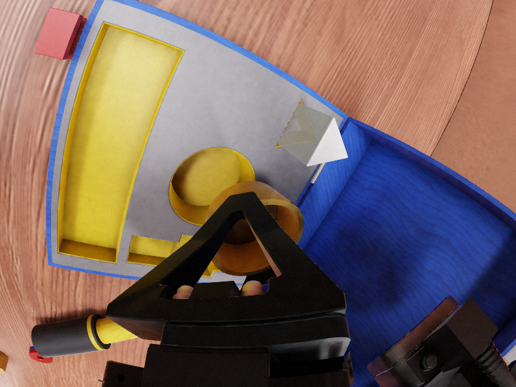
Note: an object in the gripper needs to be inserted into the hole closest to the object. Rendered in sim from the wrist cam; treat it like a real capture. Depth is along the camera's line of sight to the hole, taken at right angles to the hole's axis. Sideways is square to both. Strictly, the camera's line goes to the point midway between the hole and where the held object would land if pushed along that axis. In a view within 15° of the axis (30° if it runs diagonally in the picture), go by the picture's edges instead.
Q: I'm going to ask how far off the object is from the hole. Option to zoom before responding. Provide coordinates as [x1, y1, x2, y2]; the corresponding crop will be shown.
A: [110, 70, 310, 270]
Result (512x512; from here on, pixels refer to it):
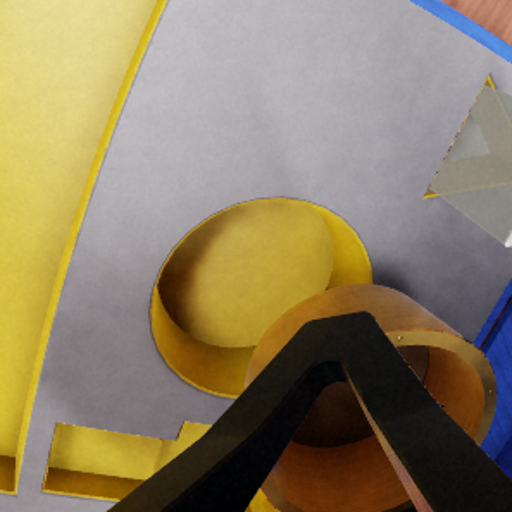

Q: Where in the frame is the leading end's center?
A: x=342, y=371

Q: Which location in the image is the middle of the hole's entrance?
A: x=266, y=307

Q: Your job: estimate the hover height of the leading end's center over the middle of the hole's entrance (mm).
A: 18

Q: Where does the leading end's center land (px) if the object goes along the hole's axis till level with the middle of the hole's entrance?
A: x=319, y=333

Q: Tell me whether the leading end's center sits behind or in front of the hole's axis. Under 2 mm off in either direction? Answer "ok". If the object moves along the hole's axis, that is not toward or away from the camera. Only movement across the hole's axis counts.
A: Behind

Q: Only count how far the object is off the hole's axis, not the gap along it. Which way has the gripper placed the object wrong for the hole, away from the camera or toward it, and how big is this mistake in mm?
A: Away from the camera, 16 mm.
